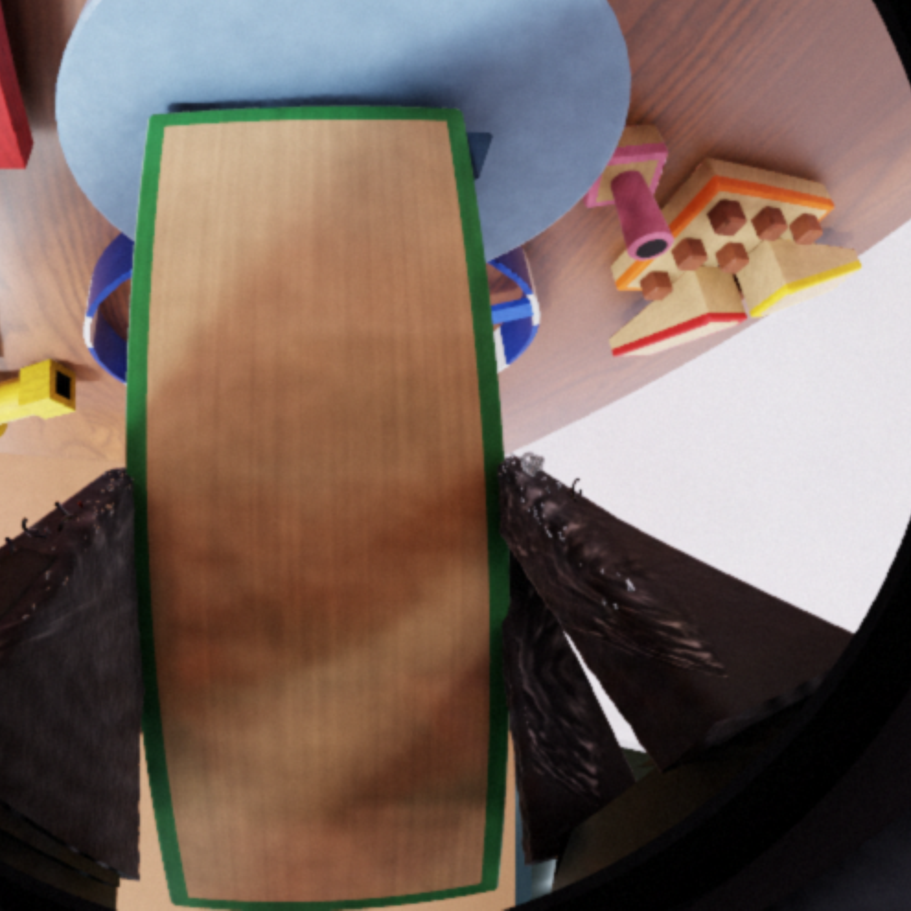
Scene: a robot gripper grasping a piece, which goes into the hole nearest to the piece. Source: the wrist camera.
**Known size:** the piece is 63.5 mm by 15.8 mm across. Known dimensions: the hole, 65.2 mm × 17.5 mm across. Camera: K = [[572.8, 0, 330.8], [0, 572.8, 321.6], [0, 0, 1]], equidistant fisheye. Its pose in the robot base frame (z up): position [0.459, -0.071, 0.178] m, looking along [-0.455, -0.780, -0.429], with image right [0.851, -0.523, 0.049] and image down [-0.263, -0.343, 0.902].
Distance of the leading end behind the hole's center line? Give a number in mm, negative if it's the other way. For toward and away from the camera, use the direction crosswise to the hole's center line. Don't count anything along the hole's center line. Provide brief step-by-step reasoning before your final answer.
Leading end at (305, 125), hole at (349, 158)
Gap along the axis ≈ 2.6 mm
Pushed straight in, it lands at (305, 117)
Its miss has a component of 43.6 px toward the viewer
Scale that way ≈ 3.09 px/mm
Offset = 43.6 / 3.09 = 14.1 mm
=> -14.1
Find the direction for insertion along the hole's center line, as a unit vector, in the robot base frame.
[0.00, 0.00, -1.00]
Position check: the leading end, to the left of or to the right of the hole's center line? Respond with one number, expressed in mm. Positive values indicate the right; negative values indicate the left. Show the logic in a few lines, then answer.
Leading end at (305, 125), hole at (349, 158)
Gap along the axis ≈ 2.6 mm
Pushed straight in, it lands at (305, 117)
Its miss has a component of 41.0 px to the left
Scale that way ≈ 4.54 px/mm
Offset = 41.0 / 4.54 = 9.0 mm
=> -9.0
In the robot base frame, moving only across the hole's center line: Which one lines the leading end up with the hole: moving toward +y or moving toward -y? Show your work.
Move to the right ≈ 9.0 mm, along [0.87, -0.49, 0.00]
Move away from the viewer ≈ 14.1 mm, along [-0.49, -0.87, 0.00]
y: 9.0 × -0.49 + 14.1 × -0.87 = -16.7 mm
=> -y
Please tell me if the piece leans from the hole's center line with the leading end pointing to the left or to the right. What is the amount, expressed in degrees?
1° right
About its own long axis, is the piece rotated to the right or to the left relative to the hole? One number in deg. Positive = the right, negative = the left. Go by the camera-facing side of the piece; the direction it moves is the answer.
1
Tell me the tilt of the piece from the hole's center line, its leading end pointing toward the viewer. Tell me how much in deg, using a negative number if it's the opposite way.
11
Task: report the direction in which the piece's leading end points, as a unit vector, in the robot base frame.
[0.11, 0.15, -0.98]
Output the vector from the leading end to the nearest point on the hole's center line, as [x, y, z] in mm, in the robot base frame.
[1.0, -16.7, 0.0]
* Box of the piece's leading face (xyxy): [147, 105, 463, 151]
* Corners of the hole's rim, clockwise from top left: (202, 138), (493, 132), (477, 180), (214, 187)
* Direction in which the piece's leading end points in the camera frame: [-0.04, -0.97, 0.25]
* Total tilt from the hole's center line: 11°
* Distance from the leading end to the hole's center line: 16.7 mm
